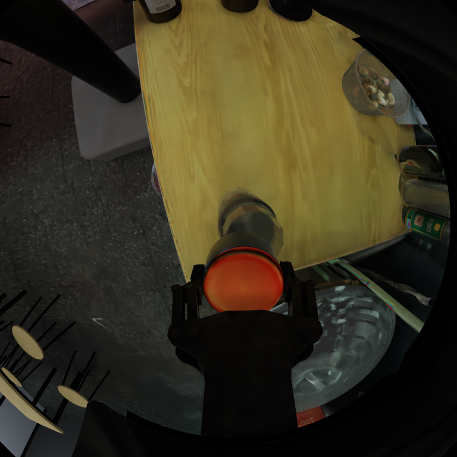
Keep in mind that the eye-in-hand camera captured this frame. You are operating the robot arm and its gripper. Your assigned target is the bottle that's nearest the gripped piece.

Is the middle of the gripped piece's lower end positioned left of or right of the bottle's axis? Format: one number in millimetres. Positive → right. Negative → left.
-18.0

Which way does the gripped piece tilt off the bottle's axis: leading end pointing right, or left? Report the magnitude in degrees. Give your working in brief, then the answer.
Leading end at (241,265)
30 mm back along its center line: (243,281)
If it were straight, that would be at (245,281)
The difference has a component of 2.5 px left
At about 1.3 px/mm, that's 2.5 / 1.3 = 1.9 mm
Its tail end leans asin(1.9 / 30) = 4° that way, so its leading end points right
Answer: 4 degrees right

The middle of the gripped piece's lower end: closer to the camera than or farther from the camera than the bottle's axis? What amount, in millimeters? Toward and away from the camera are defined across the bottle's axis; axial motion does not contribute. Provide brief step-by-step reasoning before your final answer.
Leading end at (241,265), bottle at (254,240)
Gap along the axis ≈ 9.1 mm
Pushed straight on, it lands at (240,260)
Its miss has a component of 14.4 px farther from the camera
Scale that way ≈ 1.0 px/mm
Offset = 14.4 / 1.0 = 14.4 mm
Answer: 14.4 mm farther

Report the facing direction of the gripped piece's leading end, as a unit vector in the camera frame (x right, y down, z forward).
[0.03, -0.25, 0.97]

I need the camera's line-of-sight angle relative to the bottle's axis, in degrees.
21

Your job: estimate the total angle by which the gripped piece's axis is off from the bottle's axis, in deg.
4
